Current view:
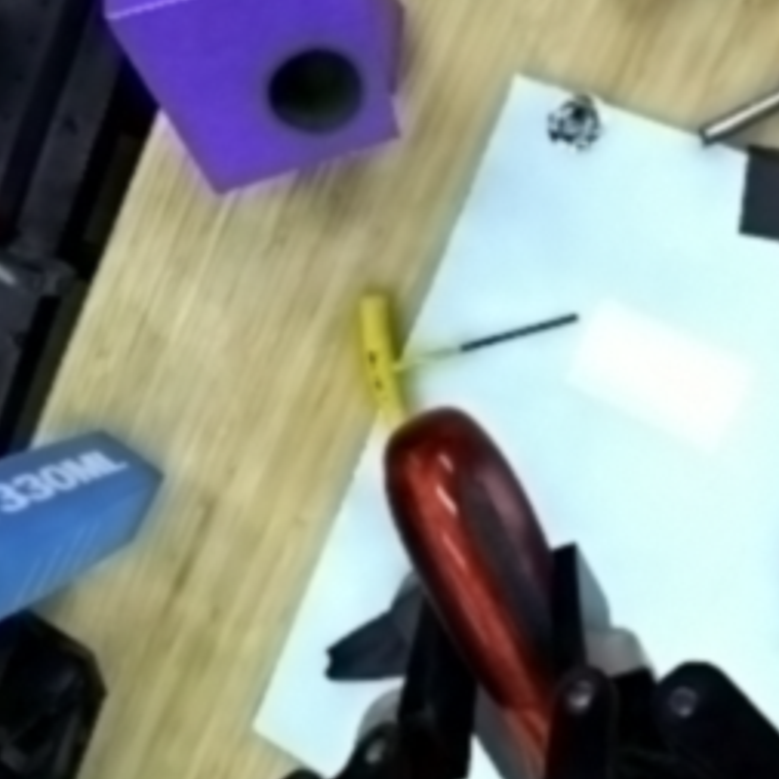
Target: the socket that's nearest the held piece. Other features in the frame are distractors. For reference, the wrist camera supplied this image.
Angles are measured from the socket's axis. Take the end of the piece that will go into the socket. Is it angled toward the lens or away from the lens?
Toward the lens
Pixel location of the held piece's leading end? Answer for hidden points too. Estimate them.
(417, 417)
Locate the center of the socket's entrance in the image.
(317, 93)
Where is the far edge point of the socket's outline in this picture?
(329, 130)
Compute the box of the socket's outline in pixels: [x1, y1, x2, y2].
[268, 49, 362, 132]
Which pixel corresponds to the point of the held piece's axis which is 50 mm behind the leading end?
(500, 591)
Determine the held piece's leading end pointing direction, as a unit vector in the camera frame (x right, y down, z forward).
[-0.42, -0.91, -0.08]
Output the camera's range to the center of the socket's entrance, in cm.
24.7 cm
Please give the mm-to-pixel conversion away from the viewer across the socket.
2.3
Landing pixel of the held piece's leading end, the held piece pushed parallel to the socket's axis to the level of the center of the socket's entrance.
(310, 95)
